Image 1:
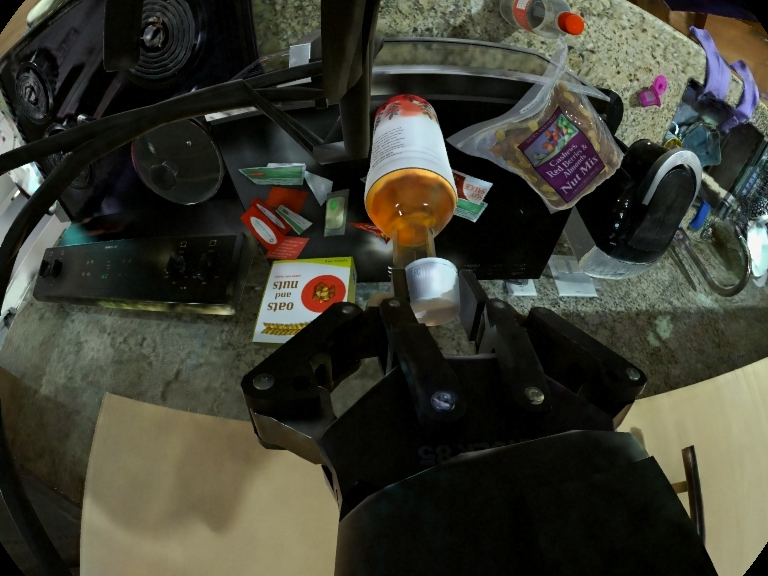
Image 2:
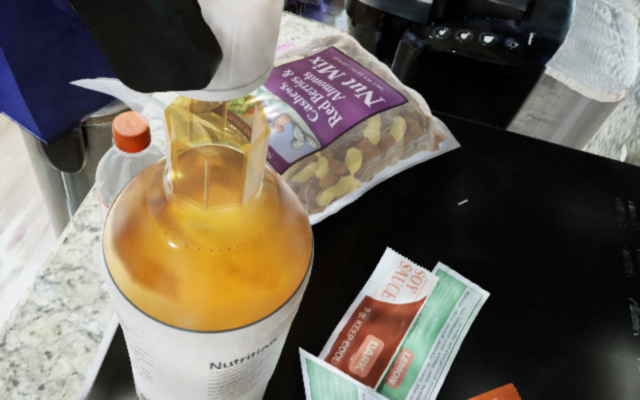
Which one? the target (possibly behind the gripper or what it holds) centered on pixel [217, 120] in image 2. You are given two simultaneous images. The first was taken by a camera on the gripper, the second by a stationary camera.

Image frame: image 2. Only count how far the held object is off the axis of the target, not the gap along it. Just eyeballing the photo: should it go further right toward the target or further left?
It should go further right.
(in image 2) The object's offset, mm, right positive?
-3 mm
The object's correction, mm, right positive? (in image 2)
3 mm
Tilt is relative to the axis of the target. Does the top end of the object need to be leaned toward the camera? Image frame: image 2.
No
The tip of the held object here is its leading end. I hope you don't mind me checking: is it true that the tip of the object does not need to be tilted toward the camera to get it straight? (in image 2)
No
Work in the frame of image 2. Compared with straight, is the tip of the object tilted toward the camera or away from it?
The tip is tilted 2.6° away from the camera.
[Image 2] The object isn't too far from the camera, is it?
Yes, it is.
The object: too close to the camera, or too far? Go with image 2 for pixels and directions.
Too far
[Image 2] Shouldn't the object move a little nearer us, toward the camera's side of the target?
Yes
